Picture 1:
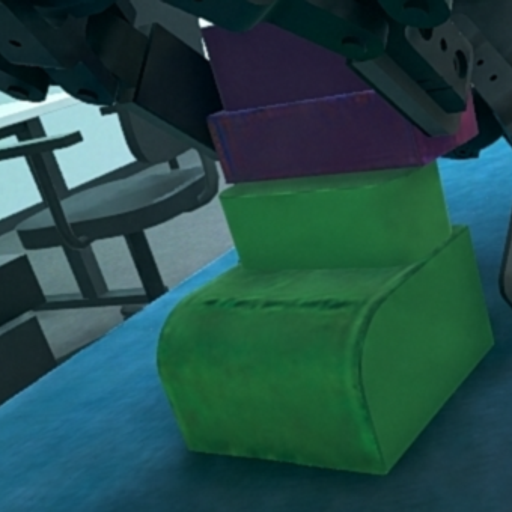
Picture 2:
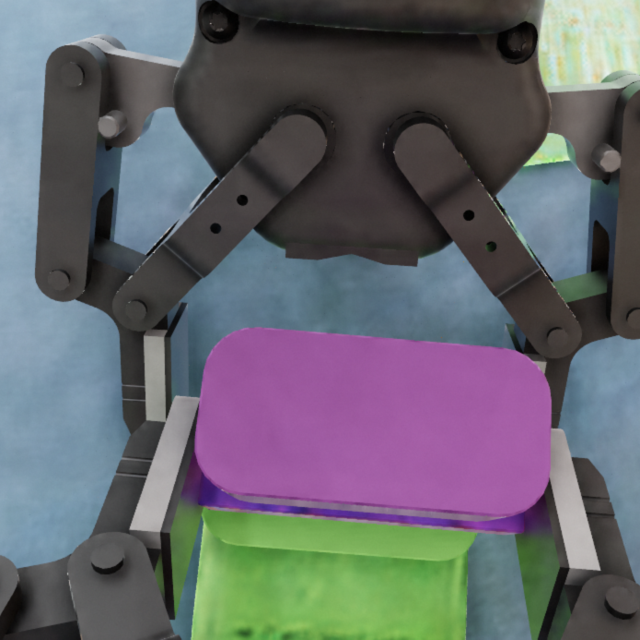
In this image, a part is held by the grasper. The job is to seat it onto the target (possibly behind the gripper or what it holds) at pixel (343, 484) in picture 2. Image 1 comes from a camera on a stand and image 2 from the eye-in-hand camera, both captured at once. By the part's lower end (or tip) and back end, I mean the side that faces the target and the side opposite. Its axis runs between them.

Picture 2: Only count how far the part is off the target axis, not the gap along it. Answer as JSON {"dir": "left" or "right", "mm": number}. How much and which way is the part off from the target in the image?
{"dir": "right", "mm": 4}
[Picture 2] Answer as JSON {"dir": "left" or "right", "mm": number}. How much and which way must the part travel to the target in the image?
{"dir": "left", "mm": 4}
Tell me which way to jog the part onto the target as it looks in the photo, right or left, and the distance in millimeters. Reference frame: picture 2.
Left, 4 millimeters
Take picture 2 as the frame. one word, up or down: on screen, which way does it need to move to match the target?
down
